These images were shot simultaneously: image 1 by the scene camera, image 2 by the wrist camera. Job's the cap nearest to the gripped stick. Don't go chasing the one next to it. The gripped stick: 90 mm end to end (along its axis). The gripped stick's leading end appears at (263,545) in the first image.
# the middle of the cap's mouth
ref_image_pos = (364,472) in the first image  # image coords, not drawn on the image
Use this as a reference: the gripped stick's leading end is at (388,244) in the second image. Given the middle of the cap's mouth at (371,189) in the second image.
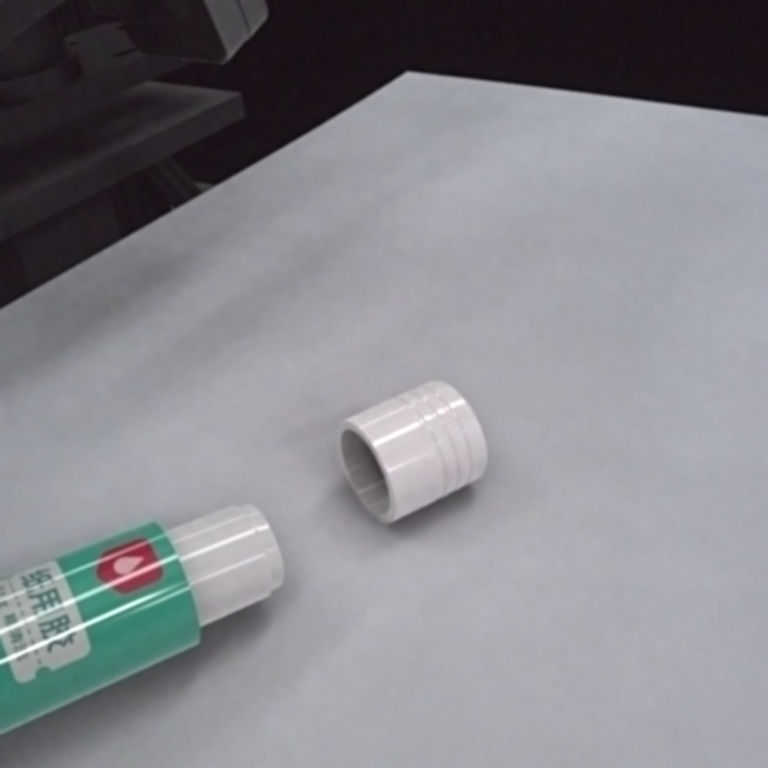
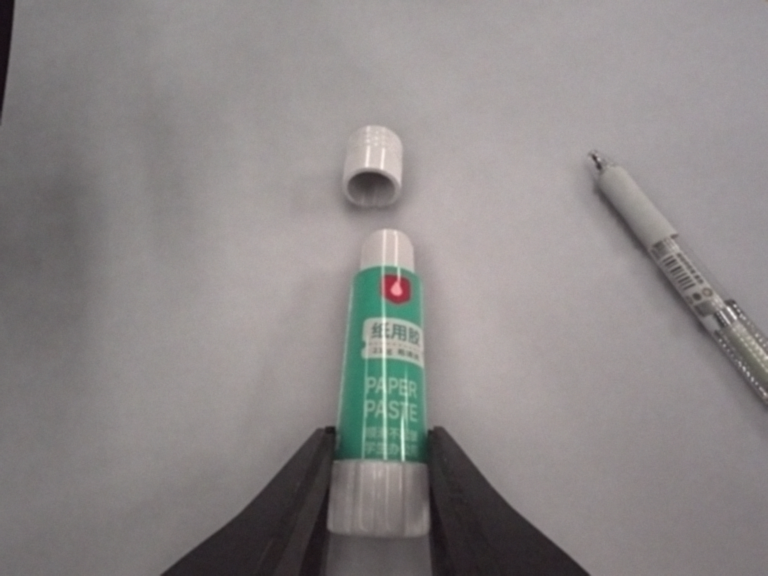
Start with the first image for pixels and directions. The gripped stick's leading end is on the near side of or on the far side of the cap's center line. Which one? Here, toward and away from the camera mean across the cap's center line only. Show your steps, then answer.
The first image: leading end at (263,545), cap at (364,472)
The second image: leading end at (388,244), cap at (371,189)
Let g be the gap along the axis, d the offset away from the first image's camera, and s the offset downward in the first image
s ≈ 4.6 mm
In the first image it looks 24.7 mm out along the axis: 0.94 g + 0.34 d = 24.7
In the second image it looks 8.4 mm across the axis (right is positive): -0.63 d + 0.78 s = 8.4
Solving: g = 29.0 mm, d = -7.6 mm
Answer: Near side
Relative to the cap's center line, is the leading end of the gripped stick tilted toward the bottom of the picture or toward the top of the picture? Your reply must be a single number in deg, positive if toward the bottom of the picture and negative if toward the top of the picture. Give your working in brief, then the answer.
Leading end at (263,545)
30 mm back along its center line: (118,605)
If it were straight, that would be at (121,614)
The difference has a component of 9.5 px toward the top of the picture
At about 5.37 px/mm, that's 9.5 / 5.37 = 1.8 mm
Its back end leans asin(1.8 / 30) = 3° that way, so its leading end points toward the bottom of the picture
Answer: 3
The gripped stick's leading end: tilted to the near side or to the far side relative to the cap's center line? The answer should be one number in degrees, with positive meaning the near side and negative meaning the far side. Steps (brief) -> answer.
If it were straight, the gripped stick would be seen about 78° from end-on
It's seen about 73° from end-on
Its back end leans 78 - 73 = 5° to the near side, so its leading end points to the far side
Answer: -5
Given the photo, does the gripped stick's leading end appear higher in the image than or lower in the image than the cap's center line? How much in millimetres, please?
Lower, 4.6 mm
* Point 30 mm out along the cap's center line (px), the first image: (243,529)
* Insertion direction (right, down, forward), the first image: [0.84, -0.36, 0.40]
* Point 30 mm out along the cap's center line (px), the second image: (365,248)
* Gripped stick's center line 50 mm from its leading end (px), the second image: (383,370)
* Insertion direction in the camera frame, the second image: [0.05, -0.90, 0.44]
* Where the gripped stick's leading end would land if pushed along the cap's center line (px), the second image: (391,187)
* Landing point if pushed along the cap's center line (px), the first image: (384,486)
